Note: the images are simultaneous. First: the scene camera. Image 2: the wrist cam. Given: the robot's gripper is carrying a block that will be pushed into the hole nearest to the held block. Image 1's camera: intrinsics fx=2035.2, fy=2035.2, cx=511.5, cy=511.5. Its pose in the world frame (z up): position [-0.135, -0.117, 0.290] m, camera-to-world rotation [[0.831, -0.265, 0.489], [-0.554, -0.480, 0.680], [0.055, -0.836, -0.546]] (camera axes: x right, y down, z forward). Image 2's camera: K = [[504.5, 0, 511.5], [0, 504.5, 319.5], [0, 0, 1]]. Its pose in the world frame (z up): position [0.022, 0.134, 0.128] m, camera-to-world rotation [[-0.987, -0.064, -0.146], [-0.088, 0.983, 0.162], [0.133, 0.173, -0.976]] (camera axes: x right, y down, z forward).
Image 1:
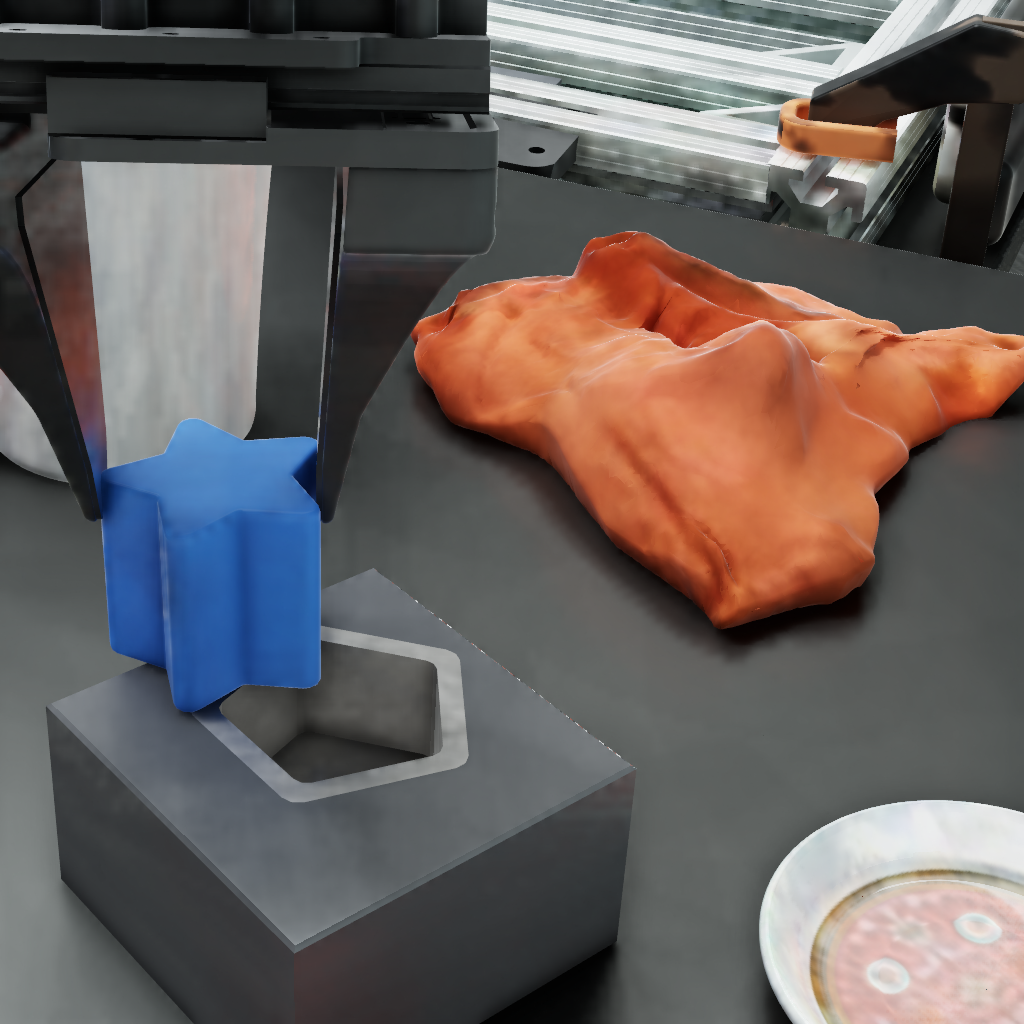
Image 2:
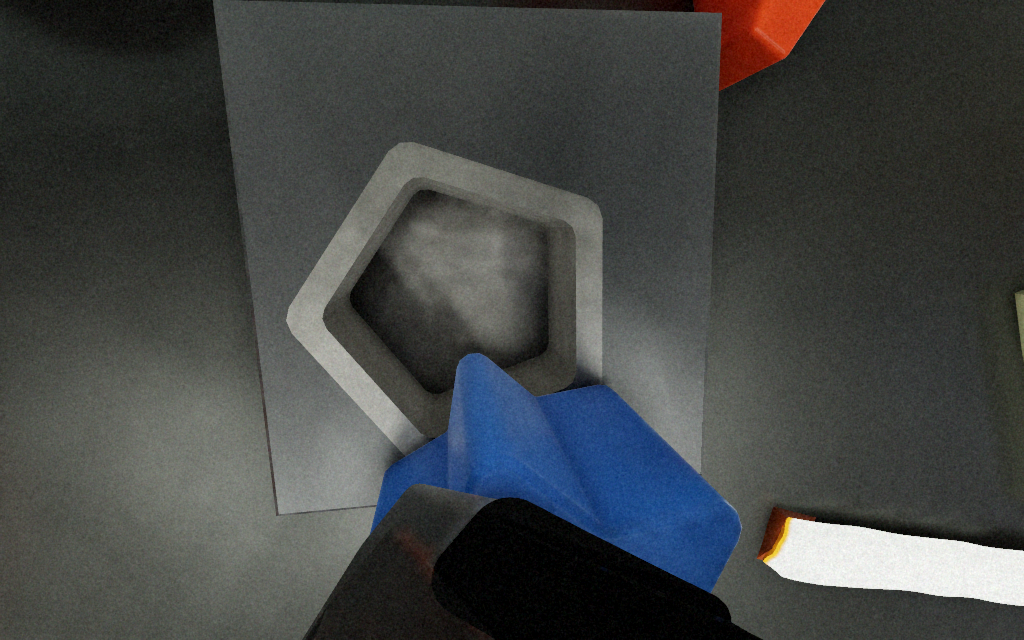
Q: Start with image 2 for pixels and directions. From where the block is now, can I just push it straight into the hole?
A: Not yet. Move the block 0.06 cm to the left and 2.90 cm nearer to the camera. Then push it straight in.
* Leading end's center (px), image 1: [225, 646]
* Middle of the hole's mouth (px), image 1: [340, 707]
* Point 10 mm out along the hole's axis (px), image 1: [340, 665]
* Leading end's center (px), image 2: [512, 466]
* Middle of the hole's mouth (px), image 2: [464, 311]
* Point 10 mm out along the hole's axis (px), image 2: [467, 322]
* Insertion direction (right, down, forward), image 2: [-0.13, -0.17, 0.98]
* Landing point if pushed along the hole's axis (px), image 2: [512, 465]
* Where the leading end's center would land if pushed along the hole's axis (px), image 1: [225, 648]
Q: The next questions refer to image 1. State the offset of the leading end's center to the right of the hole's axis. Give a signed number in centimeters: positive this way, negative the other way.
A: -2.19
